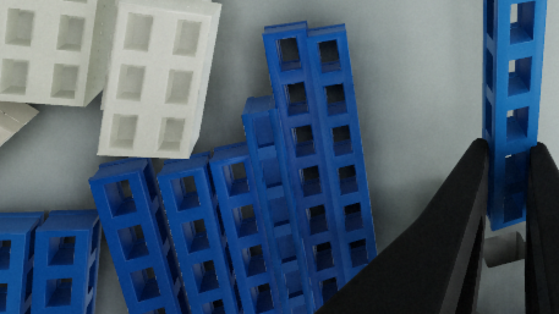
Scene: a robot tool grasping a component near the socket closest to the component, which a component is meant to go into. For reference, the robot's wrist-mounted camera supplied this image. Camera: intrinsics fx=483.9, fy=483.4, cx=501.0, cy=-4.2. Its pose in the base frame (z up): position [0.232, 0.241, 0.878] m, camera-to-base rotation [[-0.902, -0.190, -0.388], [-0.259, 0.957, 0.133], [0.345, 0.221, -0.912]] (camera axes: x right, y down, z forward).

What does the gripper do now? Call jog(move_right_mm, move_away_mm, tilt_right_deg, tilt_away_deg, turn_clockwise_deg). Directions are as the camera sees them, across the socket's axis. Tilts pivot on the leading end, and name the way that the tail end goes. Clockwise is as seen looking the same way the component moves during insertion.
jog(-0.3, 3.0, 0, 13, 2)
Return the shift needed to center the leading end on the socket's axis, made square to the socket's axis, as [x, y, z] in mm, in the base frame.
[-0.8, -0.2, -2.9]
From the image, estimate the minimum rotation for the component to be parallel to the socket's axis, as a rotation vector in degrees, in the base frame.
[12, 3, -4]
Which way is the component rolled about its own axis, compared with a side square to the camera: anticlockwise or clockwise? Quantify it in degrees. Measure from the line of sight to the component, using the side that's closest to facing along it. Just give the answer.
anticlockwise, 24°
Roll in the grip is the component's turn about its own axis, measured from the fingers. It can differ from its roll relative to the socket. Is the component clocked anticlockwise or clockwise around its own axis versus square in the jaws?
anticlockwise
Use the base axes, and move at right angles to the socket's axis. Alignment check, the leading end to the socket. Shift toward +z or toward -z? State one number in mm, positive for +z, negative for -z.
-2.9
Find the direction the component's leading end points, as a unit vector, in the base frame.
[-0.32, 0.92, -0.21]
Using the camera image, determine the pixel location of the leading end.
[506, 212]
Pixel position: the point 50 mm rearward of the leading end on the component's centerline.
[513, 24]
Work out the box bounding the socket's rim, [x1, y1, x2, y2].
[476, 230, 533, 268]
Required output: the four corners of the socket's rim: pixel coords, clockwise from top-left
[476, 240], [518, 230], [533, 256], [488, 268]
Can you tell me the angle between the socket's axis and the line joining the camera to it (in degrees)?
49°
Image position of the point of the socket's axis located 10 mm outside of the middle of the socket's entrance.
[504, 212]
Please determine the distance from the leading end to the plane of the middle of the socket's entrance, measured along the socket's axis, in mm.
12.4 mm
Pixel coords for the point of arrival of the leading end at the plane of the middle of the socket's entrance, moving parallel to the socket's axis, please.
[505, 257]
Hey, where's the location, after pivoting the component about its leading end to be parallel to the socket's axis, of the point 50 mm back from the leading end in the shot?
[511, 3]
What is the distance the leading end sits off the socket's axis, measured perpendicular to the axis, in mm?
3.0 mm
